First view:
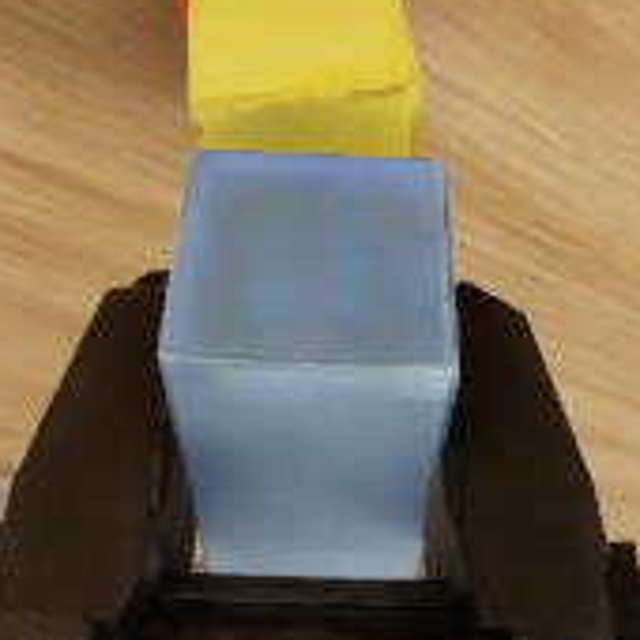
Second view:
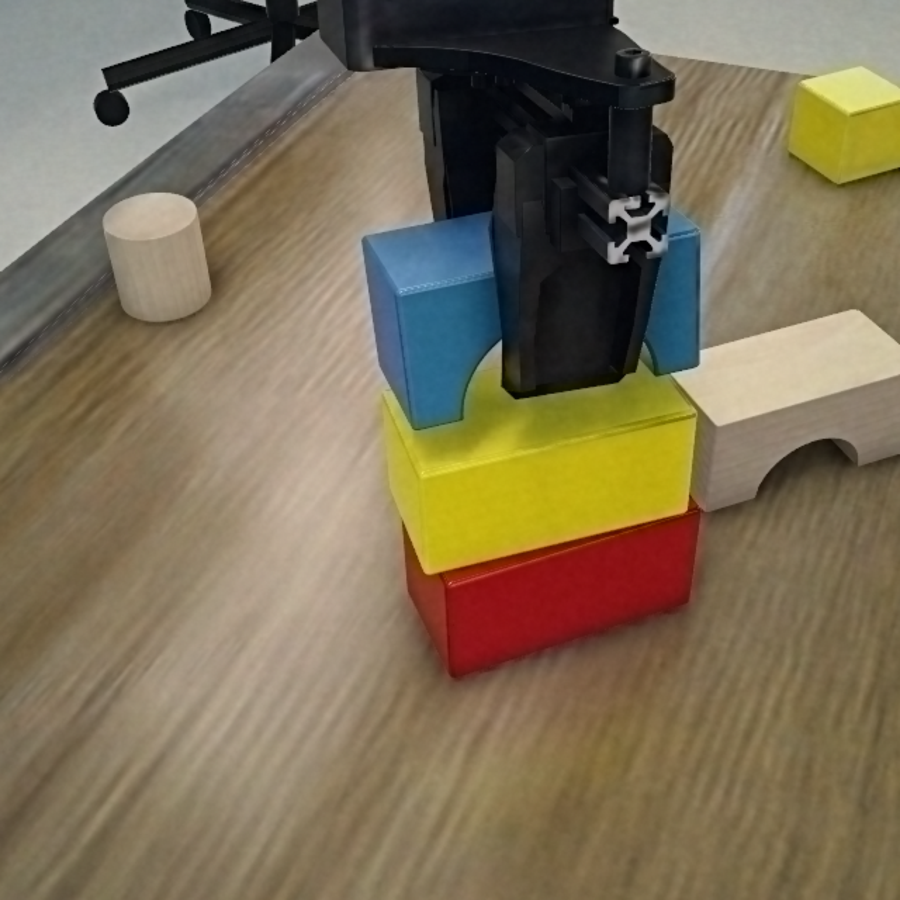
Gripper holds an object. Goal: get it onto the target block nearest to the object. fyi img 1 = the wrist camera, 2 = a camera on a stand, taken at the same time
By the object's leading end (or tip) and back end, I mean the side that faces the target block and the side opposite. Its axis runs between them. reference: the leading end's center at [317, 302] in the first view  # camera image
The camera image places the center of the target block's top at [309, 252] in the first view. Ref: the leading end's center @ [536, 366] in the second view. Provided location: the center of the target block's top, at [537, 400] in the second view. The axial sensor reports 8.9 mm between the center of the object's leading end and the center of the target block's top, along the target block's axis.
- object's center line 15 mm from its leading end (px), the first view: [313, 396]
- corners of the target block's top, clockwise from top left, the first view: [184, 104], [426, 85], [401, 359], [221, 377]
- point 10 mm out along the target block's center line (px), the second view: [537, 361]
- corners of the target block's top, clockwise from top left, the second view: [379, 389], [642, 333], [700, 412], [417, 475]
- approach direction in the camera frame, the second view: [0.03, 0.76, 0.64]
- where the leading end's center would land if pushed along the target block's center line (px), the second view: [536, 400]
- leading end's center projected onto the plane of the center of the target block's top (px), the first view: [309, 253]
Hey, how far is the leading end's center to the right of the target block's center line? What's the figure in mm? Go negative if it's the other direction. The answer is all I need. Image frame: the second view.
-0.1
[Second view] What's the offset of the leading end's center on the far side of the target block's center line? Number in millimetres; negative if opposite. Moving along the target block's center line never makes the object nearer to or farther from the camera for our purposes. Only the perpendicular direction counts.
-0.1
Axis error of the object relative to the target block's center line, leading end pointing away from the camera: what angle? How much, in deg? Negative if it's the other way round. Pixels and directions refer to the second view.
-8
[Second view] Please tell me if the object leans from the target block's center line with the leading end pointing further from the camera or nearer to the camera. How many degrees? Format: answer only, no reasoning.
8° nearer
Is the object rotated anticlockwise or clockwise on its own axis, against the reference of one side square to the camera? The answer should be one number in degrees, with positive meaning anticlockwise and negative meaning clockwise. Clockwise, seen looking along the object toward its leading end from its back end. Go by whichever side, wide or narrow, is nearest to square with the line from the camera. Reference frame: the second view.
17
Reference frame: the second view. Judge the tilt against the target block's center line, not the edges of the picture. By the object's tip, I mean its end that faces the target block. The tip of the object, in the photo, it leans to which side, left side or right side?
right
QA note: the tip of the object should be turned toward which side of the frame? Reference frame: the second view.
Left
